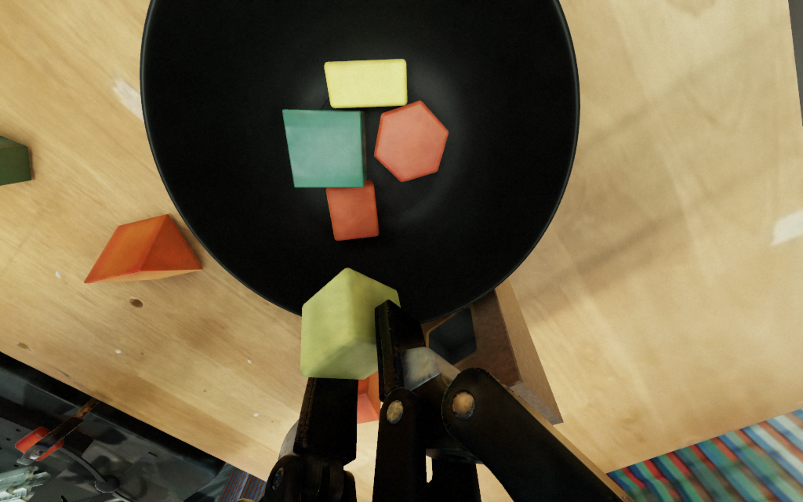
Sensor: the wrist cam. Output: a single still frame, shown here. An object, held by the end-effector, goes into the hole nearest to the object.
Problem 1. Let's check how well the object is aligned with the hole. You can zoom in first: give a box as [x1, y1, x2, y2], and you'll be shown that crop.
[230, 212, 520, 502]
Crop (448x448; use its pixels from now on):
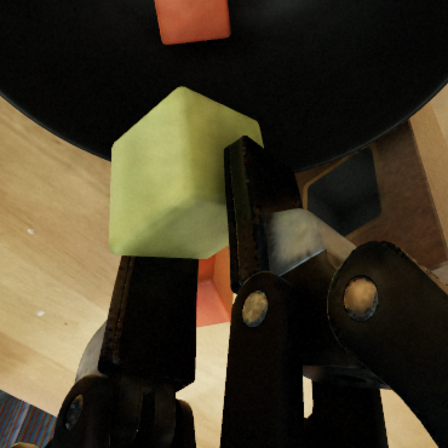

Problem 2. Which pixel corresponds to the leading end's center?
(234, 188)

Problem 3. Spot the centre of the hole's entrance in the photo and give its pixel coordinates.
(340, 198)

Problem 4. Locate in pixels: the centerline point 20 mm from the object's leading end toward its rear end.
(186, 175)

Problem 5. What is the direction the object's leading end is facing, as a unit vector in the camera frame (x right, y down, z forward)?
[0.59, 0.38, 0.71]

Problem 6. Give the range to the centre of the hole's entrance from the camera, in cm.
15.1 cm

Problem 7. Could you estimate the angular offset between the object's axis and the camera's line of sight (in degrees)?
42

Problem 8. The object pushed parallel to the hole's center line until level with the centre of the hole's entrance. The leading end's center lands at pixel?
(308, 247)

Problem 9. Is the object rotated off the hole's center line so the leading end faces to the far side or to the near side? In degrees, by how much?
24° to the far side

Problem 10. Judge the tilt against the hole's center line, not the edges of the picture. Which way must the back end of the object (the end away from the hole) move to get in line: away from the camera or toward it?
Away from the camera

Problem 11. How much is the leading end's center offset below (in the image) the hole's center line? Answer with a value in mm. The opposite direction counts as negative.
19.2

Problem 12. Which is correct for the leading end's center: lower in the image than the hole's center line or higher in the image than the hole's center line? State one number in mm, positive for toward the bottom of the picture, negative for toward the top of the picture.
19.2
